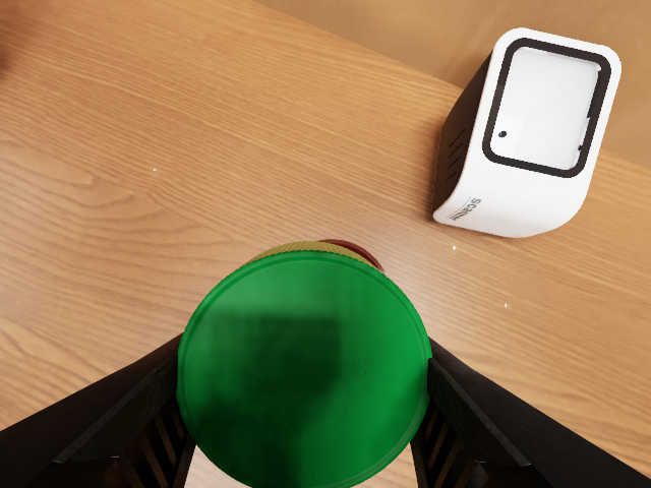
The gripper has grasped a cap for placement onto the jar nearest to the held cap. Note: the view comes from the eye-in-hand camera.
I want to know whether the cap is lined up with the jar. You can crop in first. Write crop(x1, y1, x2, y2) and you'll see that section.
crop(130, 178, 440, 488)
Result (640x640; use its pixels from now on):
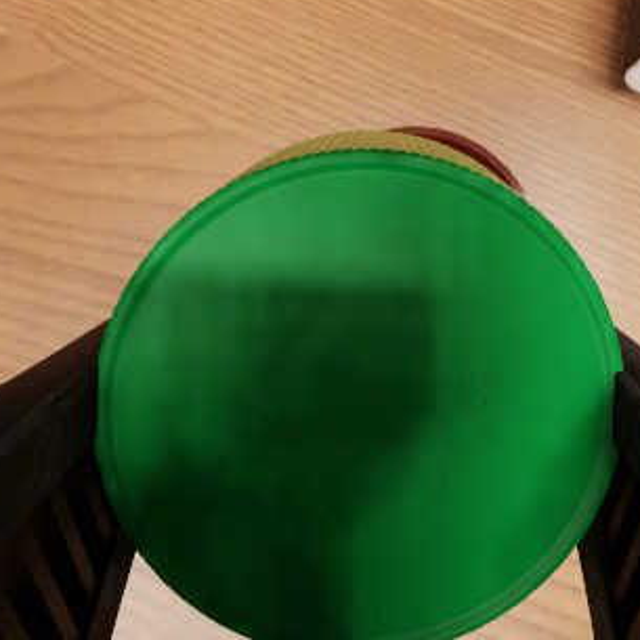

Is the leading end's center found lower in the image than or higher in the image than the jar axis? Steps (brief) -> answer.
Leading end at (368, 327), jar at (417, 247)
Gap along the axis ≈ 27.8 mm
Pushed straight on, it lands at (368, 314)
Its miss has a component of 66.5 px toward the bottom of the picture
Scale that way ≈ 4.57 px/mm
Offset = 66.5 / 4.57 = 14.6 mm
Answer: lower

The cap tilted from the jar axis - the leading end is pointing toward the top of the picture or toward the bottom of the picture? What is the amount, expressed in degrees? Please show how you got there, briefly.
Leading end at (368, 327)
20 mm back along its center line: (366, 395)
If it were straight, that would be at (368, 343)
The difference has a component of 53.3 px toward the bottom of the picture
At about 8.17 px/mm, that's 53.3 / 8.17 = 6.5 mm
Its back end leans asin(6.5 / 20) = 19° that way, so its leading end points toward the top of the picture
Answer: up, 19°

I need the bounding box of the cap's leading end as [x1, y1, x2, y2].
[166, 129, 563, 513]

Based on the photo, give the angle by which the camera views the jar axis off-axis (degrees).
6°

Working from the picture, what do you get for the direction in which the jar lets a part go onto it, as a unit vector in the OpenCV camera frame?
[-0.06, 0.25, 0.97]

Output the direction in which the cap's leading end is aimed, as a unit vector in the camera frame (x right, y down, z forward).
[-0.05, -0.08, 1.00]
